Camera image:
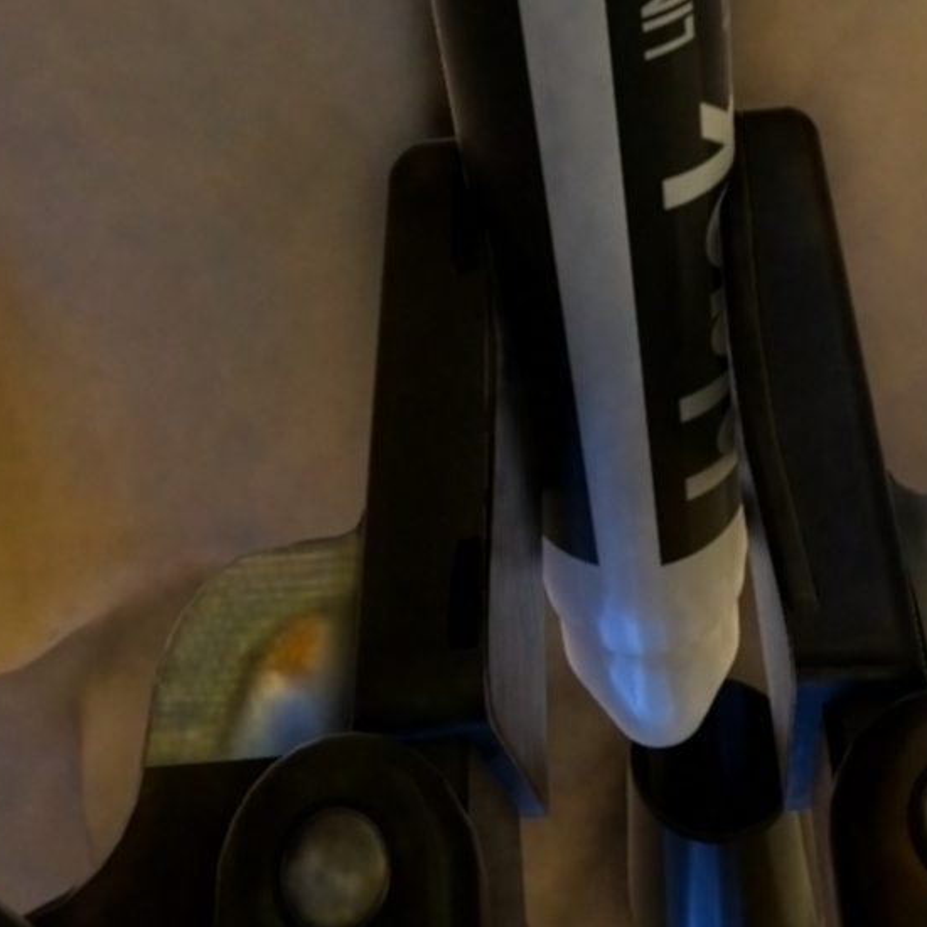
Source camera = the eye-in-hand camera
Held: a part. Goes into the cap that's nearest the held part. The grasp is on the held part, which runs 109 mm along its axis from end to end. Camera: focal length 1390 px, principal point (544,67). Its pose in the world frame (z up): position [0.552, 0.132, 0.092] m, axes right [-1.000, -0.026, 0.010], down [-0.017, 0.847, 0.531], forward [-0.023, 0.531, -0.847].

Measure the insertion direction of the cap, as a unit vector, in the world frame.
[-0.14, 0.99, 0.01]

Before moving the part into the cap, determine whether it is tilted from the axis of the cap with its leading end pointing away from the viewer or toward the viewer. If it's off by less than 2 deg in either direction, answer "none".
none

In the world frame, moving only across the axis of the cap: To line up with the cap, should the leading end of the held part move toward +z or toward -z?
-z

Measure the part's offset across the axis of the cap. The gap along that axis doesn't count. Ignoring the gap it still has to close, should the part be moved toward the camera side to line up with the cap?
No

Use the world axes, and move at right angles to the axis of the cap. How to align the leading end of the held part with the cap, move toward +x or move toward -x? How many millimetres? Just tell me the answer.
-x, 4.4 mm
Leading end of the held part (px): (658,702)
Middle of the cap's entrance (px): (714,753)
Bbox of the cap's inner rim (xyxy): [634, 680, 795, 832]
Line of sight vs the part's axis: 33 deg
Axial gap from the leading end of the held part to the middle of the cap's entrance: 11.0 mm
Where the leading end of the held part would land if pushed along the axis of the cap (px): (667,776)
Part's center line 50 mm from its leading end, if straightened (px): (605,252)
